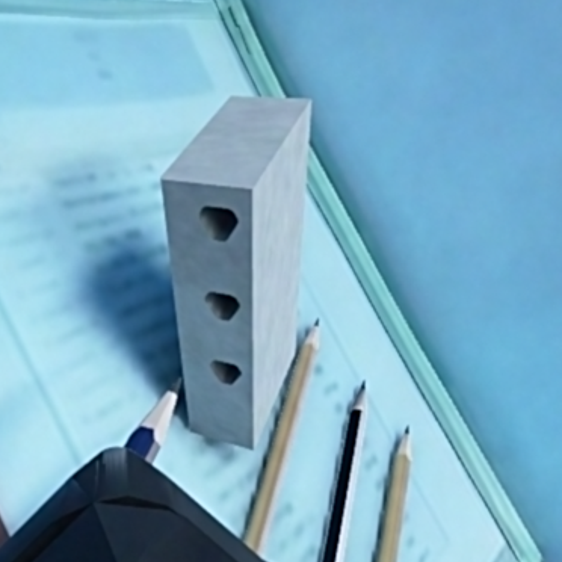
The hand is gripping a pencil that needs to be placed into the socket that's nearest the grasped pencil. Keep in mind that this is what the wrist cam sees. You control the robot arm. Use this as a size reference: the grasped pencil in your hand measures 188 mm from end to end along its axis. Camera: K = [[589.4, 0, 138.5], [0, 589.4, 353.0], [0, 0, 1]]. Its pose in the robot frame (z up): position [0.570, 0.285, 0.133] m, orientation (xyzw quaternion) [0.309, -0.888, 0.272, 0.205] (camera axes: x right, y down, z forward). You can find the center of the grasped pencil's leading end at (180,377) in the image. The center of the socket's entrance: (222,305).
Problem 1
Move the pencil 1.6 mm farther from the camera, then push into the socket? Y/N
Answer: No. Tilt the pencil's rear end 4° farther from the camera, pivoting on its leading end. Then make that move, and slide it straight in.

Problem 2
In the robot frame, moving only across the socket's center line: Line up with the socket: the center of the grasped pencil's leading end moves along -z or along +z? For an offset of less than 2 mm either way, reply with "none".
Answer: none

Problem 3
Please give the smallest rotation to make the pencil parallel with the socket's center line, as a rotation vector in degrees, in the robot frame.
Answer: [-4, 0, 0]

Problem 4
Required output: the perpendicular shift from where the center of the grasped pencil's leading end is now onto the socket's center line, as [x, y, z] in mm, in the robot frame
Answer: [-0.5, 0.0, -1.5]

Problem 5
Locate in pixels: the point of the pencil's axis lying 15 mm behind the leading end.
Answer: (155,424)

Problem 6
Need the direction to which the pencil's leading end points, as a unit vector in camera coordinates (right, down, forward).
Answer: [0.40, -0.64, 0.66]

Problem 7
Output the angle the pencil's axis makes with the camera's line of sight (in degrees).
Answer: 49

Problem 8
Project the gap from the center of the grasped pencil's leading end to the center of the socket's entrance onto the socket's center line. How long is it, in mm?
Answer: 28.7 mm

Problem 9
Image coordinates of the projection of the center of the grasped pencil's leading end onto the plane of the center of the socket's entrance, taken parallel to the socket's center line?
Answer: (224,301)

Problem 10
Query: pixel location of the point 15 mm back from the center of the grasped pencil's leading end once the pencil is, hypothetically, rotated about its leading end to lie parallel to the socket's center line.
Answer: (153,425)
